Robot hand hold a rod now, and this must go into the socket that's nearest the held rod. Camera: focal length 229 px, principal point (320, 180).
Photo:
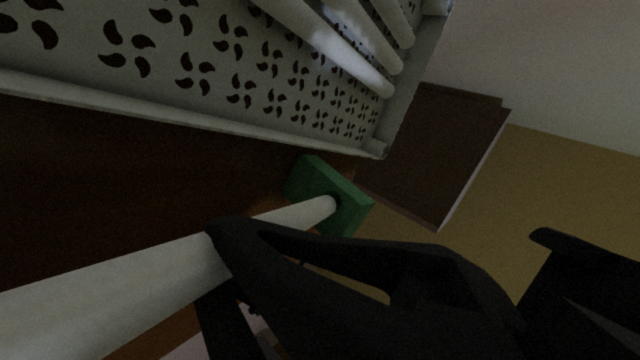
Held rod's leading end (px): (326, 205)
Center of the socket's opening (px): (331, 201)
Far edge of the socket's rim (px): (322, 202)
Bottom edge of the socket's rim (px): (333, 211)
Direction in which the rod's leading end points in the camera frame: [0.32, -0.03, 0.95]
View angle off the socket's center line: 34°
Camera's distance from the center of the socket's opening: 19.5 cm
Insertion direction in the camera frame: [0.59, -0.02, 0.81]
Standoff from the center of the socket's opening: 5.3 mm
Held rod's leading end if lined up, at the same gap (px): (328, 201)
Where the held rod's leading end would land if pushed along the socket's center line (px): (329, 204)
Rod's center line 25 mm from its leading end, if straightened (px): (307, 208)
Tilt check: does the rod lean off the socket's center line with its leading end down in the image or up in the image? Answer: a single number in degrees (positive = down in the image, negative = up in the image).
-4
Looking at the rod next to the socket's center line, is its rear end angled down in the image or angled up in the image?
Down
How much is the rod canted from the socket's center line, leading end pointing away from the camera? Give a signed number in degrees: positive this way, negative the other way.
+17
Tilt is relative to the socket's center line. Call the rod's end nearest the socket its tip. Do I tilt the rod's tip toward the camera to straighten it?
Yes.
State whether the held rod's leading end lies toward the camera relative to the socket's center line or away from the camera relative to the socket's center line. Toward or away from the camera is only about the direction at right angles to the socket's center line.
Away
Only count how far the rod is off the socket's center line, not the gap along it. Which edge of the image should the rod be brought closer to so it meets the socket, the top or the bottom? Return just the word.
top
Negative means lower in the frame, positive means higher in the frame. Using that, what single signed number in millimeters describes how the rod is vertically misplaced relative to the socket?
-2.6 mm
